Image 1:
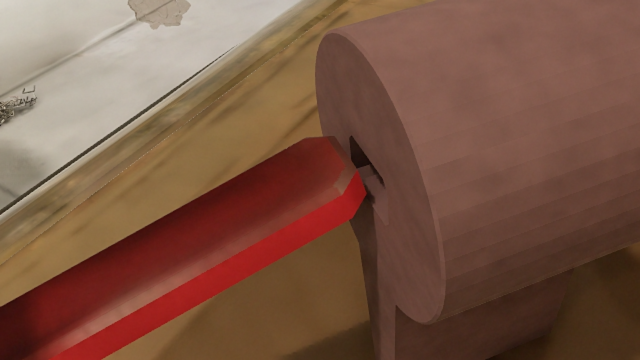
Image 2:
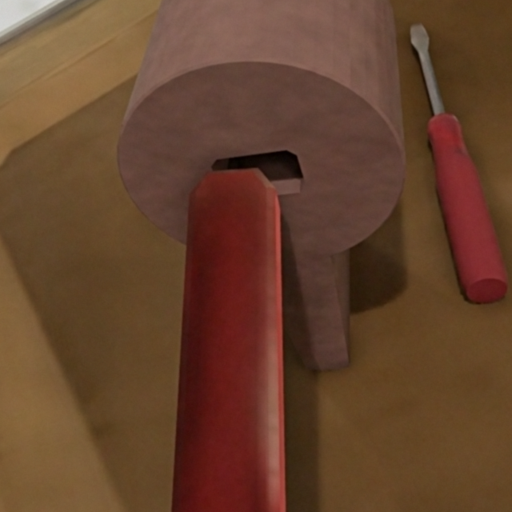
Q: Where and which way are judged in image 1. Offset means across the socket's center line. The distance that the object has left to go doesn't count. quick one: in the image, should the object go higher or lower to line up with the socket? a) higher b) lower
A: b

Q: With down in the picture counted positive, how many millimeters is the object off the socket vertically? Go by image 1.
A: -4.8 mm

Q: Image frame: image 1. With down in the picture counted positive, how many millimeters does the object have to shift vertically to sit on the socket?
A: 4.8 mm

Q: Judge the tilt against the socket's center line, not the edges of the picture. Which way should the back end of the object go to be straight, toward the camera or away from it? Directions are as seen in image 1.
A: Toward the camera, by 8.8°.

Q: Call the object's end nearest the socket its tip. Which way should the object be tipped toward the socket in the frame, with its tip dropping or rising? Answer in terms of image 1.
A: dropping

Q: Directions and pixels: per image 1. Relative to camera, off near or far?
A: Far

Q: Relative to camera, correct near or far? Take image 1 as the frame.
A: Near

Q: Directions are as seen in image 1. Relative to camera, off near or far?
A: Far
